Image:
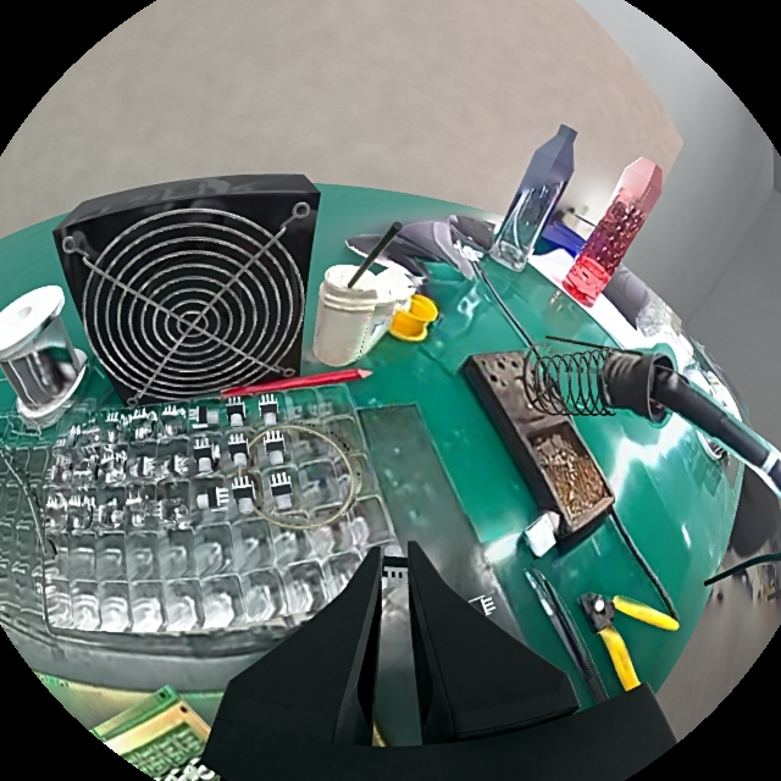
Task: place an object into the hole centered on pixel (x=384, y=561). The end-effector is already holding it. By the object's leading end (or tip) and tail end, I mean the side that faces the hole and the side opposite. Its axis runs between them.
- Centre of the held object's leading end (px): [390, 572]
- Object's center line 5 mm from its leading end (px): [393, 567]
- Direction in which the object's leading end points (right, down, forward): [-0.22, 0.82, 0.53]
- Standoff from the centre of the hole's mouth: 0.0263 m
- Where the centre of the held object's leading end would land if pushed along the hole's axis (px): [376, 578]

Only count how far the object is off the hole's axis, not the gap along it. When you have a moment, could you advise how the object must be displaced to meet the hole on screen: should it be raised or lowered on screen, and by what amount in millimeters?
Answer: Raised, 8.9 mm

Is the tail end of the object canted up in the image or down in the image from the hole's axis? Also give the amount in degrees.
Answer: Up, 16°

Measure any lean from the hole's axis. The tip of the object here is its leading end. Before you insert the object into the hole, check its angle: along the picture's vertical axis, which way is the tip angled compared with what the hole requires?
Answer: Down

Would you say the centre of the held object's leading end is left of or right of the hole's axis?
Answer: Left
